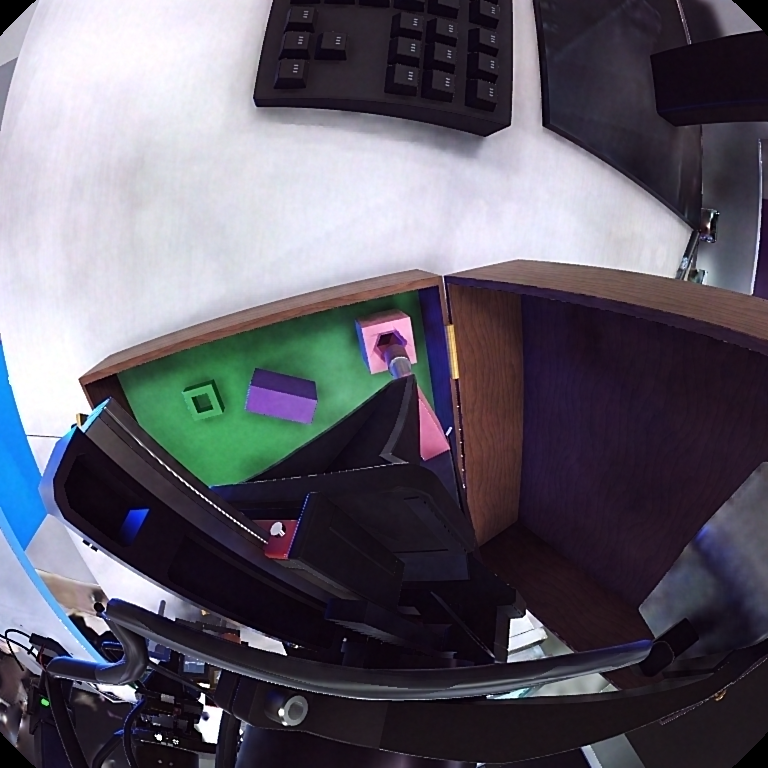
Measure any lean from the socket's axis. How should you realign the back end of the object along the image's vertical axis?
Tilt it up
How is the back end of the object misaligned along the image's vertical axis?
Tilted down
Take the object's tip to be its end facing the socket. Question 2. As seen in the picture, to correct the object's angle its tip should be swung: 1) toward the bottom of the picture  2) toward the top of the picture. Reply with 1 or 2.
1
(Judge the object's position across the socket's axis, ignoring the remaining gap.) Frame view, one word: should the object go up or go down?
up
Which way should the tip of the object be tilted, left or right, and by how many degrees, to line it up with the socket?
Left, 5 degrees
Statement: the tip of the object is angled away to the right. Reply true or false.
true
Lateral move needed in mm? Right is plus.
-1.4 mm
